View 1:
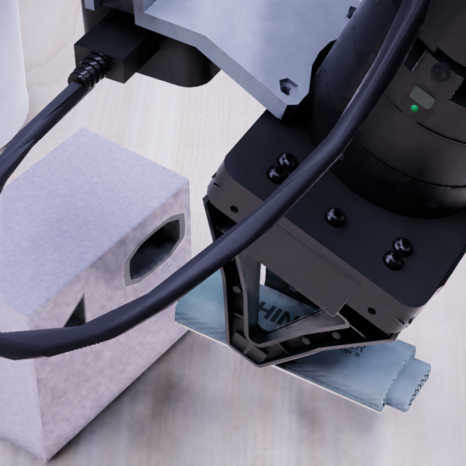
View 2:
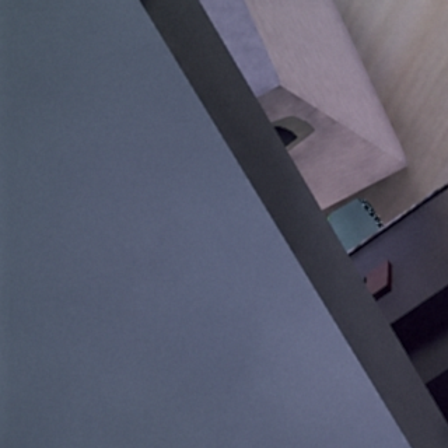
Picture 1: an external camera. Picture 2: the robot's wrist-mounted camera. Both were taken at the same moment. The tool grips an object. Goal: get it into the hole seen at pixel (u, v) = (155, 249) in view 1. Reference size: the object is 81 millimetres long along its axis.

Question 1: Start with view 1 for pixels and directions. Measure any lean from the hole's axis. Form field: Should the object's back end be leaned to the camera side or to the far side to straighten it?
The back end should be leaned 7° to the camera side.

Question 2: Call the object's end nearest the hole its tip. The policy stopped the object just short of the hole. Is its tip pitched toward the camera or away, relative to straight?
Its tip is pitched toward the camera.

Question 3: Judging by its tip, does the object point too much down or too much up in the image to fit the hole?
down

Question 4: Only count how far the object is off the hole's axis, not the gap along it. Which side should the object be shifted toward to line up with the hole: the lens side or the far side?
the lens side

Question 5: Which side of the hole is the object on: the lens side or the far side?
the far side

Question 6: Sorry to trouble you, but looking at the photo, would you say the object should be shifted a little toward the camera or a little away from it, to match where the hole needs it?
toward

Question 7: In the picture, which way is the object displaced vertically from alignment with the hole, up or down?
Down
